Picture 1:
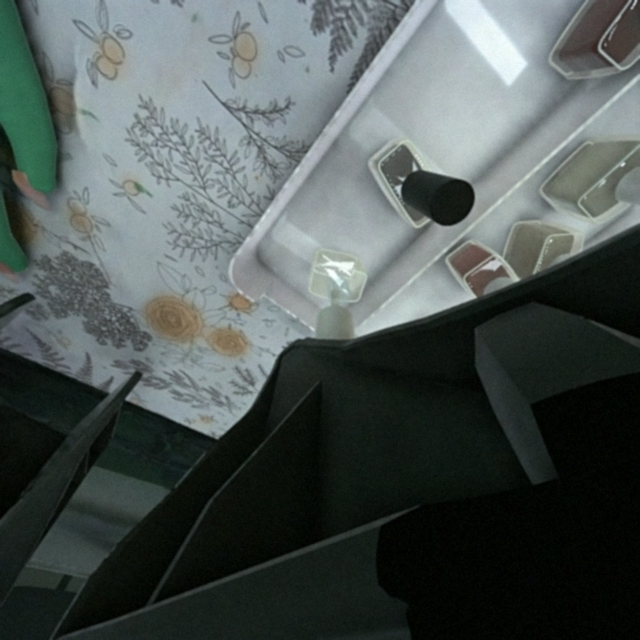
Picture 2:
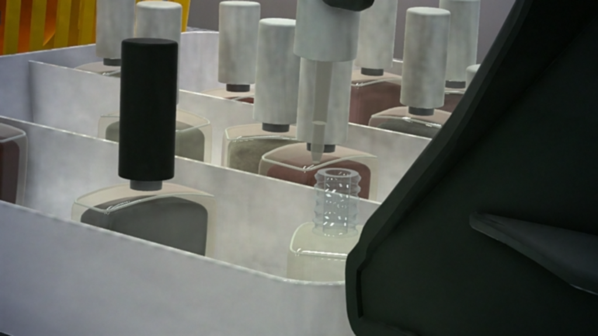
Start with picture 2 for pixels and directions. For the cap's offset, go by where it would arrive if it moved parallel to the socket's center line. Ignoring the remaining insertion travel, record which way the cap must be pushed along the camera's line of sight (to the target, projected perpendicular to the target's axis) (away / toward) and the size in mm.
Away, 2.6 mm
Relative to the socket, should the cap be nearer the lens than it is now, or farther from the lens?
Farther
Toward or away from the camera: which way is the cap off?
Toward the camera
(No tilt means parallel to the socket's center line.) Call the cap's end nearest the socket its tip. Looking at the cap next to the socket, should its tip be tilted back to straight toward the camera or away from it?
Its tip should be tilted back toward the camera.
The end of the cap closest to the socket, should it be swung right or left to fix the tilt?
It should be swung right.
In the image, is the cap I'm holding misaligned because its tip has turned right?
No
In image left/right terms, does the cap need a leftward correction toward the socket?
No
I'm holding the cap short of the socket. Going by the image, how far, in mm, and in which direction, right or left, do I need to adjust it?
5.5 mm, right
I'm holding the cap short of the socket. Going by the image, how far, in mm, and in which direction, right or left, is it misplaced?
5.5 mm, left
